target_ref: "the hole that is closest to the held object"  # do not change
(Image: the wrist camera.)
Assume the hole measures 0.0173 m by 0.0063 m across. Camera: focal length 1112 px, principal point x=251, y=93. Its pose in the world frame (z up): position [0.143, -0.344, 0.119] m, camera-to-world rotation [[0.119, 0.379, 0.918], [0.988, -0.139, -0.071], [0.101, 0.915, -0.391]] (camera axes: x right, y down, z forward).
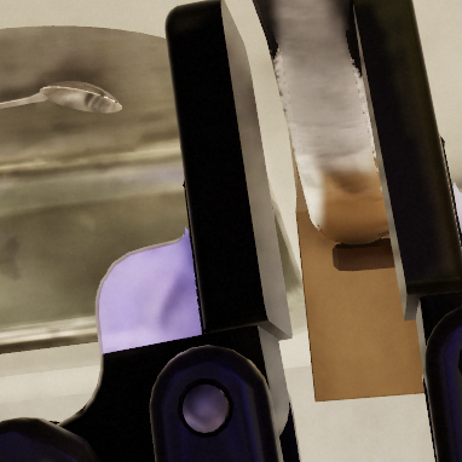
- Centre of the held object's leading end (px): x=359, y=236
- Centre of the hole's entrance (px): x=374, y=254
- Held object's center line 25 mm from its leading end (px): x=350, y=201
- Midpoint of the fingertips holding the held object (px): x=304, y=18
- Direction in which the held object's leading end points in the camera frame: [0.15, 0.37, 0.92]
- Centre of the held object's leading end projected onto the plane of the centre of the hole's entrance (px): x=358, y=232
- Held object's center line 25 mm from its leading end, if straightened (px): x=364, y=271
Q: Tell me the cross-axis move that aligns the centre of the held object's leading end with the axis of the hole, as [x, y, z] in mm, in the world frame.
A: [2.5, 2.7, 4.4]
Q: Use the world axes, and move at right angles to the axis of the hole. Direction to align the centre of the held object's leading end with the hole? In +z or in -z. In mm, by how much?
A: 4.4 mm +z
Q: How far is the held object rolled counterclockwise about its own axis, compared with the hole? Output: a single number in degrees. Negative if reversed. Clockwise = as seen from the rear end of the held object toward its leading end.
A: 0
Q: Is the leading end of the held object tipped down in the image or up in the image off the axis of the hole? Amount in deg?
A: 29 deg down
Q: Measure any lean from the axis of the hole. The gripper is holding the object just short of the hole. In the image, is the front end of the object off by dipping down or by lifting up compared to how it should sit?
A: down
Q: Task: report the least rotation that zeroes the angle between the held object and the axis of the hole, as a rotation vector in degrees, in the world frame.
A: [-1, 29, -2]
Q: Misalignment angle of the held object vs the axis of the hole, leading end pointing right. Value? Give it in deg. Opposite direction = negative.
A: 6
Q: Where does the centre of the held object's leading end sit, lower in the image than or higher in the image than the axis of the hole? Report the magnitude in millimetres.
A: 4.6 mm higher
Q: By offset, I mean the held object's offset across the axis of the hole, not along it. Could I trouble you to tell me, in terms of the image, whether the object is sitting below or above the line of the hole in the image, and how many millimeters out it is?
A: Above, 4.6 mm
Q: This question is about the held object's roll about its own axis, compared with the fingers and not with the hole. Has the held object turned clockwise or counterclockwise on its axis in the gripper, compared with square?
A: Clockwise
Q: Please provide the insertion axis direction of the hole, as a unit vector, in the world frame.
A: [0.87, 0.00, -0.49]
